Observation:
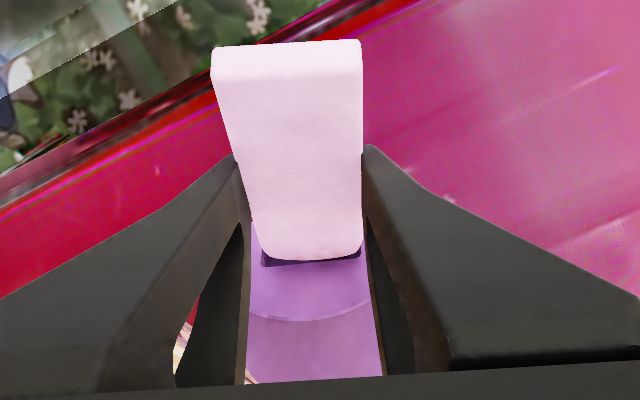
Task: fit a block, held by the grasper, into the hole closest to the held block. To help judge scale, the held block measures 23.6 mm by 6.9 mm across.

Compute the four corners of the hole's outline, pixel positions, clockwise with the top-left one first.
(262, 247), (360, 237), (361, 257), (259, 267)
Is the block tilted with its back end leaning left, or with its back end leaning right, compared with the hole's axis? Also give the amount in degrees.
right, 1°
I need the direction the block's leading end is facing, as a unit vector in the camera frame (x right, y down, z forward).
[0.06, 0.51, 0.86]
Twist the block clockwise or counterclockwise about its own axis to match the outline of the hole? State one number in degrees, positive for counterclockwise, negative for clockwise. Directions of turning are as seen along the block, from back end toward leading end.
1
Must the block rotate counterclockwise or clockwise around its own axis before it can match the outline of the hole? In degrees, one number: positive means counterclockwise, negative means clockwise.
1
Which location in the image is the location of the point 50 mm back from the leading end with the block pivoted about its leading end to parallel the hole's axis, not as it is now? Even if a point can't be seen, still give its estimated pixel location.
(279, 52)
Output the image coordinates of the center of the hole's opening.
(310, 252)
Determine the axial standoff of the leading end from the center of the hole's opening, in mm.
1.3 mm
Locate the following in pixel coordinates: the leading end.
(313, 249)
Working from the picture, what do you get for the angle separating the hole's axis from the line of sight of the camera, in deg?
52°
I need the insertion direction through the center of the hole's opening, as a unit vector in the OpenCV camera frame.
[0.13, 0.82, 0.56]
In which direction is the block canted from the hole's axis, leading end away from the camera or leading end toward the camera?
away
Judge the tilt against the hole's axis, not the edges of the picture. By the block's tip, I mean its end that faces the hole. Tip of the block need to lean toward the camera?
Yes
